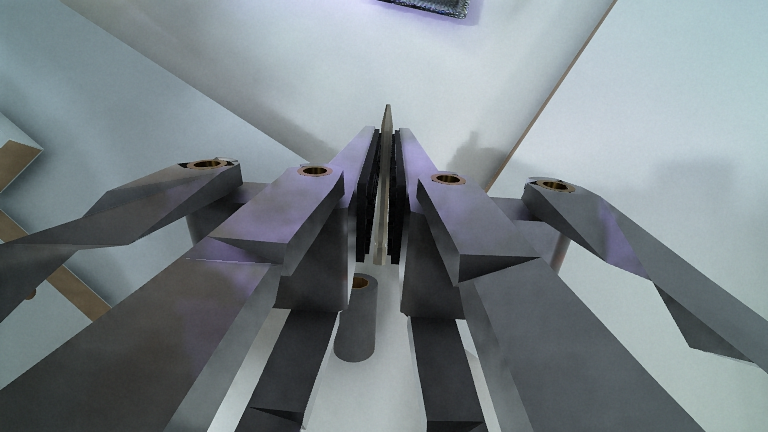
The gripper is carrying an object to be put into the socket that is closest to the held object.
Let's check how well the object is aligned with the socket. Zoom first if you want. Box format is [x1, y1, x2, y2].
[310, 180, 460, 330]
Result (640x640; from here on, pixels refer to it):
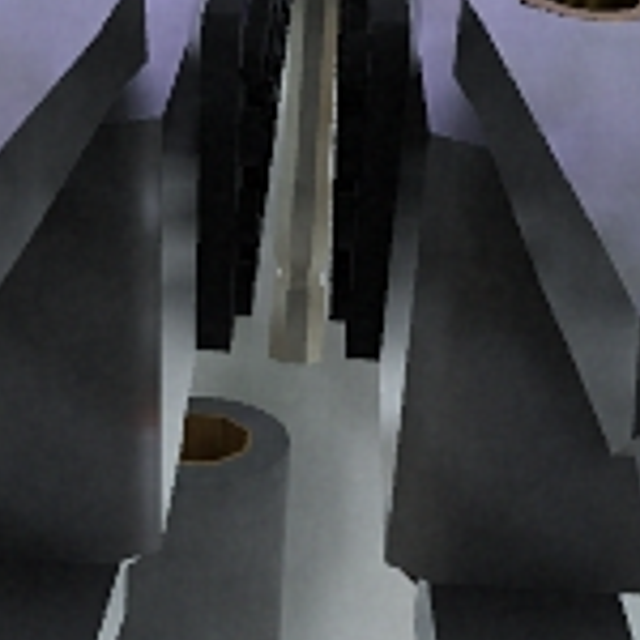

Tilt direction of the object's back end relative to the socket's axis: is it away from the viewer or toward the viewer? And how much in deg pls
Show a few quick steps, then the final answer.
Leading end at x=295, y=355
30 mm back along its center line: x=310, y=93
If it were straight, that would be at x=309, y=96
The difference has a component of 4.4 px away from the viewer
At about 1.99 px/mm, that's 4.4 / 1.99 = 2.2 mm
Its back end leans asin(2.2 / 30) = 4° that way, so its leading end points toward the viewer
=> 4 degrees away

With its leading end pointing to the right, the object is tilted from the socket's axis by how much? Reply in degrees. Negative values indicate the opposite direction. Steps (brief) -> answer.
Leading end at x=295, y=355
30 mm back along its center line: x=310, y=93
If it were straight, that would be at x=309, y=96
The difference has a component of 1.9 px to the right
At about 9.24 px/mm, that's 1.9 / 9.24 = 0.2 mm
Its back end leans asin(0.2 / 30) = 0° that way
=> 0
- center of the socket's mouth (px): x=197, y=437
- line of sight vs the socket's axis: 62 degrees
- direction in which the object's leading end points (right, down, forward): [-0.06, 0.98, 0.18]
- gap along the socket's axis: 11.9 mm
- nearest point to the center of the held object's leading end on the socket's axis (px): x=200, y=343
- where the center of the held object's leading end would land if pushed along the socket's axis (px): x=290, y=450
